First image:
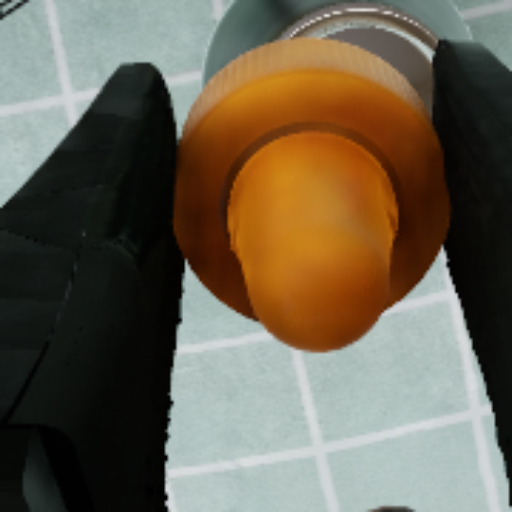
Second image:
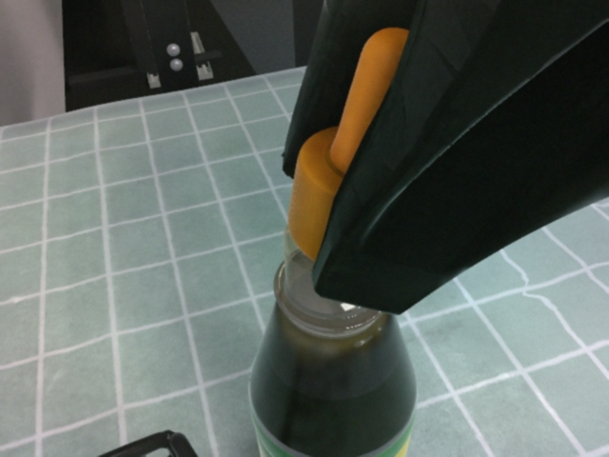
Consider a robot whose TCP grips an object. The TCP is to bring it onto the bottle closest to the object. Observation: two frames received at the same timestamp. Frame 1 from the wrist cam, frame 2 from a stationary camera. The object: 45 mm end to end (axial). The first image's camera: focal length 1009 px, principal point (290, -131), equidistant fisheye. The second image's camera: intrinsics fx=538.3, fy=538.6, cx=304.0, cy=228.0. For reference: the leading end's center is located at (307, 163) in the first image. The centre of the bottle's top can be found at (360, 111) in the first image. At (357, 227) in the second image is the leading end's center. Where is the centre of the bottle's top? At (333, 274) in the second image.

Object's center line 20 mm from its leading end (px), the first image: (312, 214)
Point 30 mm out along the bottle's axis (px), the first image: (378, 134)
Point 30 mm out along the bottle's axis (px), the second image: (333, 185)
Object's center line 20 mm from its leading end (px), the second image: (373, 153)
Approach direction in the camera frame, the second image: [0.03, 0.73, 0.68]
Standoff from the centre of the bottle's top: 23.8 mm
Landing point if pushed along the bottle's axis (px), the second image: (354, 296)
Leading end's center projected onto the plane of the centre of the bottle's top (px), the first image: (305, 140)
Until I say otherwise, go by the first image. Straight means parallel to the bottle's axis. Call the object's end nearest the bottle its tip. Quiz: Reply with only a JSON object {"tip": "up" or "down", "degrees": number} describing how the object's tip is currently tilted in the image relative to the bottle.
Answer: {"tip": "up", "degrees": 8}
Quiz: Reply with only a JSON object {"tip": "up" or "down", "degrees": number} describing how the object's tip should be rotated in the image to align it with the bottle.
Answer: {"tip": "down", "degrees": 8}
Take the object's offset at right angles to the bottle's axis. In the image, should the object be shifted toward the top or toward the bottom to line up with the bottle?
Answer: Toward the top
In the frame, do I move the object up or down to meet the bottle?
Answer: up
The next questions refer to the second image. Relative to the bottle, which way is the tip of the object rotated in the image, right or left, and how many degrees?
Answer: Left, 7 degrees
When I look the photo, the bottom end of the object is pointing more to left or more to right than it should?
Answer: left
